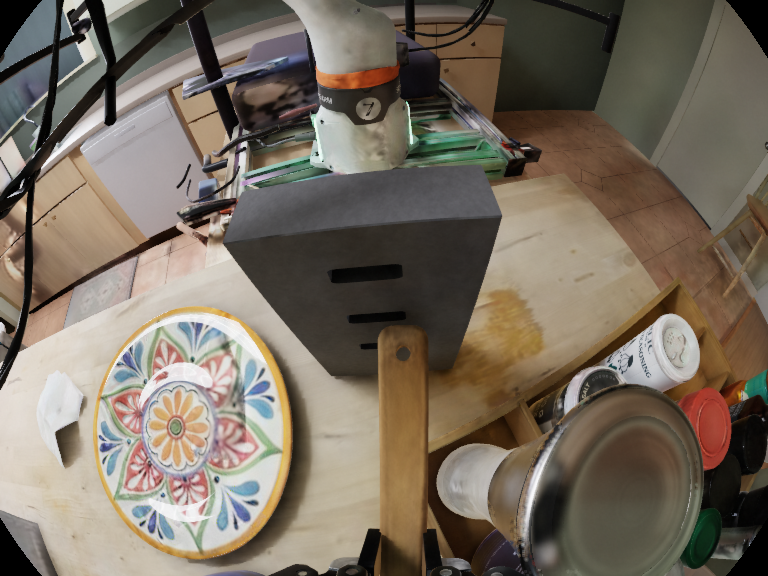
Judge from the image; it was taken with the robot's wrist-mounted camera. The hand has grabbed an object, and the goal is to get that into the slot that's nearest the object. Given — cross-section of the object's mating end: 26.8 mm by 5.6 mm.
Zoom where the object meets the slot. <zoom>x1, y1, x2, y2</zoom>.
<zoom>260, 270, 540, 550</zoom>
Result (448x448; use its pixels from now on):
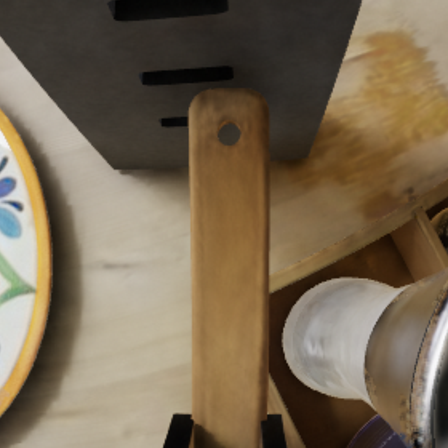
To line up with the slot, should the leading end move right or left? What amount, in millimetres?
14.2 mm left
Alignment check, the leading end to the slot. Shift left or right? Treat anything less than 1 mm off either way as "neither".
left
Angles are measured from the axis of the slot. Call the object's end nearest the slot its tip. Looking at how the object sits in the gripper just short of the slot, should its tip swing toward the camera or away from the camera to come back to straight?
Its tip should swing 7.9° away from the camera.
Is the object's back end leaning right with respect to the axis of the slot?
no
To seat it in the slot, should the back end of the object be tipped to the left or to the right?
right
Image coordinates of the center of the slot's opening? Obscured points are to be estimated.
(186, 76)
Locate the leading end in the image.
(228, 90)
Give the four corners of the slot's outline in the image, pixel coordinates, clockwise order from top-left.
(137, 72), (232, 65), (233, 80), (143, 86)
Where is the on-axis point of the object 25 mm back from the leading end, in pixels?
(229, 163)
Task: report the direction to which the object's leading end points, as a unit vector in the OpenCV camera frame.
[0.01, -0.91, 0.41]
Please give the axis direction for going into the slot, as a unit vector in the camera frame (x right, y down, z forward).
[-0.03, -0.85, 0.53]
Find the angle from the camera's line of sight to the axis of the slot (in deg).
63.4
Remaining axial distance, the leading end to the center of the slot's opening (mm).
6.4 mm
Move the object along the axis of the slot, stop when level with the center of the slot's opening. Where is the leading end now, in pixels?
(227, 73)
